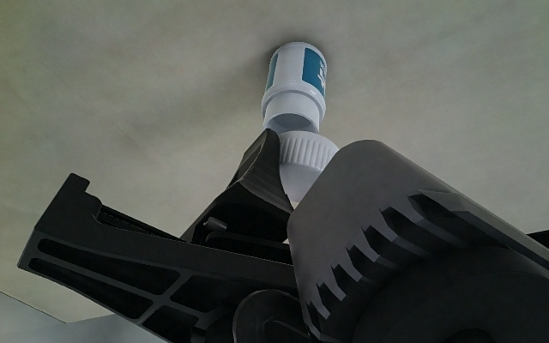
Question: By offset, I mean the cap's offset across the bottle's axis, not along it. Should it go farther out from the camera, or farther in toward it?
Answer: Farther out from the camera, 8.9 mm.
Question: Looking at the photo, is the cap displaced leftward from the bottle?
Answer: No
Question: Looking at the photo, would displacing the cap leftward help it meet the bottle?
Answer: Yes
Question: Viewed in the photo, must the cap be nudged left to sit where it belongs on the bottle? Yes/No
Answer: Yes
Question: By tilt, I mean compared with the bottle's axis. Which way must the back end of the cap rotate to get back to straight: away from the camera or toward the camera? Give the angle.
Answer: Toward the camera, 10.7°
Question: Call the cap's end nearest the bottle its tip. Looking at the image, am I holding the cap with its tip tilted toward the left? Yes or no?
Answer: No
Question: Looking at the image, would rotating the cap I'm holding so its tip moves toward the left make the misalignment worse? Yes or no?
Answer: No
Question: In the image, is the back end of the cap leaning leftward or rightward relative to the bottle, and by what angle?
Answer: Leftward, 5.4°
